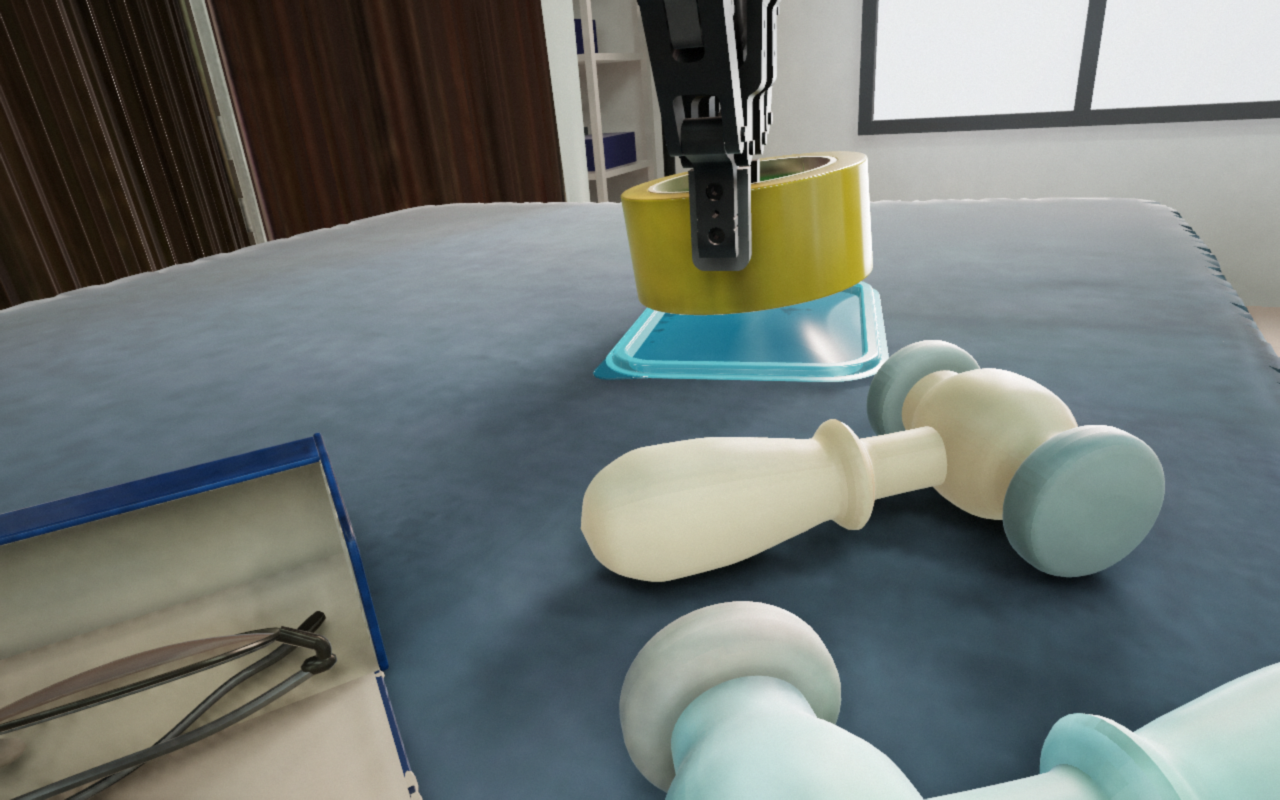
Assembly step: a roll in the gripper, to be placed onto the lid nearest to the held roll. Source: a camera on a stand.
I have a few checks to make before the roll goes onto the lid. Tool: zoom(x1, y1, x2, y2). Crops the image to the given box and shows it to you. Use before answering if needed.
zoom(570, 30, 1120, 580)
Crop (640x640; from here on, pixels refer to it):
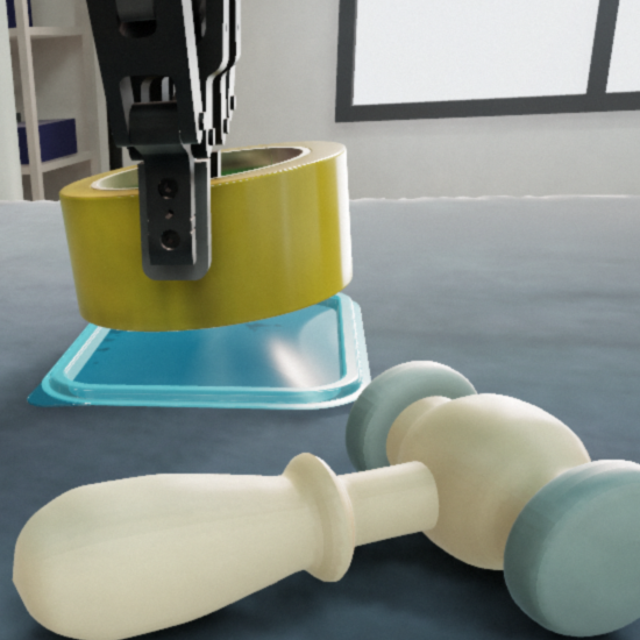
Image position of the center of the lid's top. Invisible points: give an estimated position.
(214, 330)
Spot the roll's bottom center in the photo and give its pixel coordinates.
(211, 290)
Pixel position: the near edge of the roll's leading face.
(212, 329)
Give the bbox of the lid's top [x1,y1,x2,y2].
[34, 286, 366, 394]
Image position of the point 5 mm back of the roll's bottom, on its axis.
(210, 278)
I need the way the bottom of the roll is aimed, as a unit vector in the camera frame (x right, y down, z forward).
[0.17, 0.91, 0.37]
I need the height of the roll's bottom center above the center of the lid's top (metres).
0.0171 m
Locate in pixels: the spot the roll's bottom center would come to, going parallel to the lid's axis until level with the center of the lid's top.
(212, 331)
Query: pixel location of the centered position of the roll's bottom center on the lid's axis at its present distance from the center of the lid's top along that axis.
(213, 289)
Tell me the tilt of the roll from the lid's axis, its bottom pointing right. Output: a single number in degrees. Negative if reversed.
+5
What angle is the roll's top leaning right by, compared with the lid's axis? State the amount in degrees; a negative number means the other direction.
-5
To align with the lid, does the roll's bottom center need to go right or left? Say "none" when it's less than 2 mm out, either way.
none
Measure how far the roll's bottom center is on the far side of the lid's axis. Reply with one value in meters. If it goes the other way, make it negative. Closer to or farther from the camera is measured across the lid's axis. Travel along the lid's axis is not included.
-0.0012
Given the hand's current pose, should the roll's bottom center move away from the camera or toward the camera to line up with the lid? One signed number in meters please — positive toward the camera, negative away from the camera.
-0.0012
